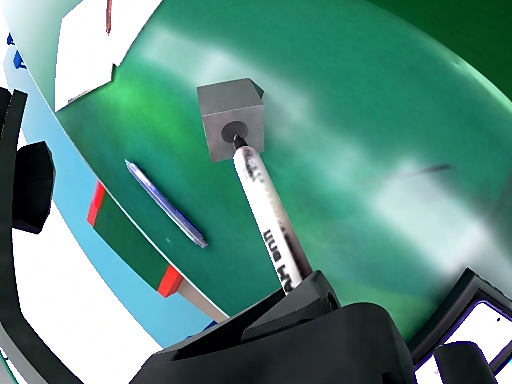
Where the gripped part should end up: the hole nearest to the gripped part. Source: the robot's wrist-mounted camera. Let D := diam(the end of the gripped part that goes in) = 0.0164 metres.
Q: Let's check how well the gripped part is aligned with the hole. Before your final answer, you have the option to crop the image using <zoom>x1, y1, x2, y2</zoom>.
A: <zoom>170, 80, 290, 200</zoom>
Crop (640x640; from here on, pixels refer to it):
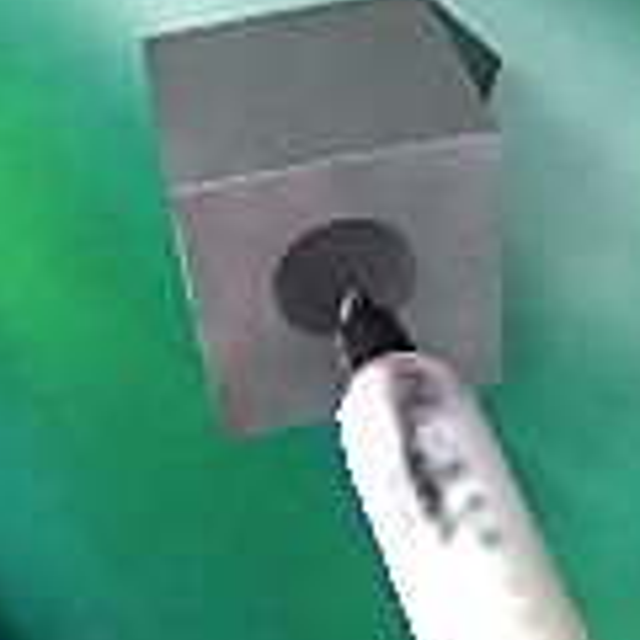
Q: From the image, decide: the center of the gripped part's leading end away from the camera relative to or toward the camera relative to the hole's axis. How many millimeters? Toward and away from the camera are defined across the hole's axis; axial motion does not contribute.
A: Toward, 2.6 mm
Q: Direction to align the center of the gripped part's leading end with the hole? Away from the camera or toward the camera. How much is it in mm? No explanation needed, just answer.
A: Away, 2.6 mm
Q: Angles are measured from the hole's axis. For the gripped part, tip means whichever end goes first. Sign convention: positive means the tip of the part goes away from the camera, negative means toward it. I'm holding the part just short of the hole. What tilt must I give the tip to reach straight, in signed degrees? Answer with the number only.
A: 6
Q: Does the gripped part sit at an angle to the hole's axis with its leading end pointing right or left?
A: Left
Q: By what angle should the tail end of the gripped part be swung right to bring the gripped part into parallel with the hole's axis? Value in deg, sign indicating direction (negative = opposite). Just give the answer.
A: -3
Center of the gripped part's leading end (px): (354, 295)
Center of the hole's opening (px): (346, 280)
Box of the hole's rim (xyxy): [271, 218, 419, 338]
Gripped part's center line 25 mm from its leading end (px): (416, 439)
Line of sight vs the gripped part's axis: 46 deg
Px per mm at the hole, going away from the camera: 5.9
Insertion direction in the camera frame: [-0.26, -0.76, 0.60]
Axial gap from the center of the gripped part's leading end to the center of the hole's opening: 6.6 mm
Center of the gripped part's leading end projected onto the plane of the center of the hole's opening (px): (343, 264)
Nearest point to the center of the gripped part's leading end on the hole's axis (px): (356, 310)
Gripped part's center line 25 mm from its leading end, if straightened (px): (399, 429)
